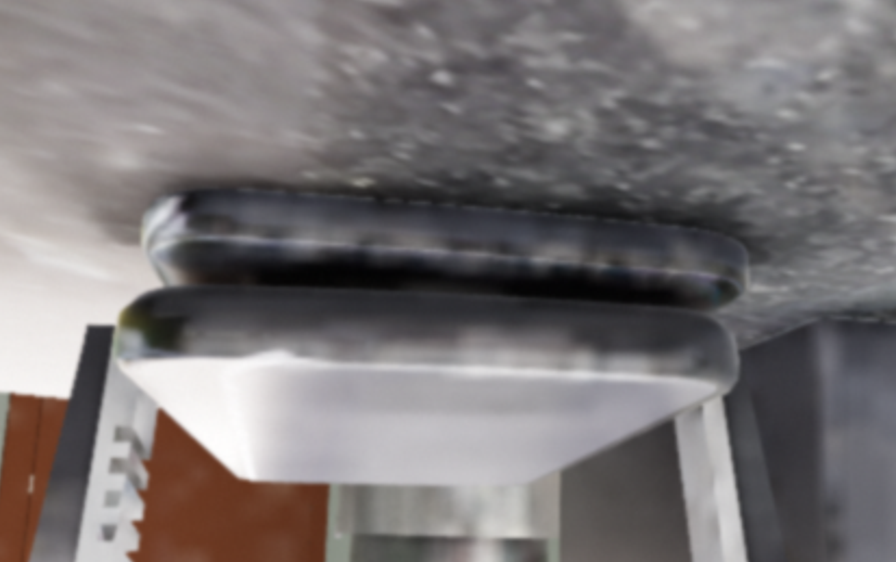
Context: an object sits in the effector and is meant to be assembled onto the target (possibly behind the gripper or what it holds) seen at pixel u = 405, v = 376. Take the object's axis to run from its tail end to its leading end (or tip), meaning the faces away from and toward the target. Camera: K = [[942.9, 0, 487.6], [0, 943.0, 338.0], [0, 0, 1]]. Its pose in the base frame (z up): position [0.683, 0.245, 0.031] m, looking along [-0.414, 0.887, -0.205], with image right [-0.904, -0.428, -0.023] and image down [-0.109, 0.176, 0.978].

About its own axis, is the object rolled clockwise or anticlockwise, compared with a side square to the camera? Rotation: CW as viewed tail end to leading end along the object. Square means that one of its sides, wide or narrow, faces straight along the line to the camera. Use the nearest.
clockwise
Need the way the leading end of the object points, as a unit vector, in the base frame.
[0.00, 0.04, -1.00]
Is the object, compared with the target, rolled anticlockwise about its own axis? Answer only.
yes
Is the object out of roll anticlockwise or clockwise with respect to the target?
anticlockwise
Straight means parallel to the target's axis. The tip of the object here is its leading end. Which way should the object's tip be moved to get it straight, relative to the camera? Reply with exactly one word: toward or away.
toward
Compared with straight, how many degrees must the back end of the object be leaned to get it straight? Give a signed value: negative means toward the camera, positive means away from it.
+2°
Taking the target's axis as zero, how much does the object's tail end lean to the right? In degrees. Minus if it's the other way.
+1
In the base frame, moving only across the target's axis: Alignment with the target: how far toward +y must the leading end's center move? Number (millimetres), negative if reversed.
+7.2
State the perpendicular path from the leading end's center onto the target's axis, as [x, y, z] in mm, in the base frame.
[-2.2, 7.2, 0.0]
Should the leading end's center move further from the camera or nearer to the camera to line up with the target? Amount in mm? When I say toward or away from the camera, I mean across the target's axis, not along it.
Can't tell exactly from this view: probably between 6.0 mm further and 17.0 mm further. A closer look or another angle would help.
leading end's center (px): (406, 399)
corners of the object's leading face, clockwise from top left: (108, 266), (758, 299), (524, 452), (245, 445)
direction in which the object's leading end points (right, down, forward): [0.01, -0.97, 0.24]
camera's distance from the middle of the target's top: 18.0 cm
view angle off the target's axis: 81°
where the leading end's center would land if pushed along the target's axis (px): (407, 370)
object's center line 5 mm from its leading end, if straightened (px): (405, 427)
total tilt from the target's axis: 2°
